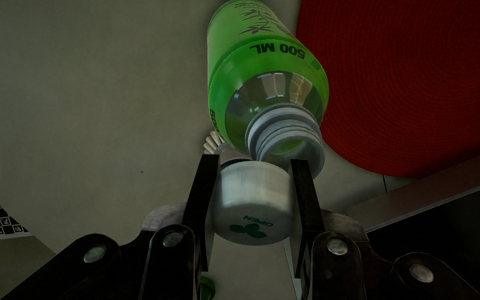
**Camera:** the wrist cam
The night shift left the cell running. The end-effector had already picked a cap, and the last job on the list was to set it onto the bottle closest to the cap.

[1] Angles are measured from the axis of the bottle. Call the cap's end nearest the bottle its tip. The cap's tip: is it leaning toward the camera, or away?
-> toward
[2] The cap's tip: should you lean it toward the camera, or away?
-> away
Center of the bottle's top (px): [292, 163]
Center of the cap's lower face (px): [253, 185]
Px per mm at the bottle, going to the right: 2.6
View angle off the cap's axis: 53°
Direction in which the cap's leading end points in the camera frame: [0.05, -0.72, 0.69]
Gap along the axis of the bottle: 5.8 mm
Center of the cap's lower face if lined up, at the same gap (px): [296, 172]
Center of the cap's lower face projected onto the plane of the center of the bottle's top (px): [252, 176]
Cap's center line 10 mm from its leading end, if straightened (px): [257, 204]
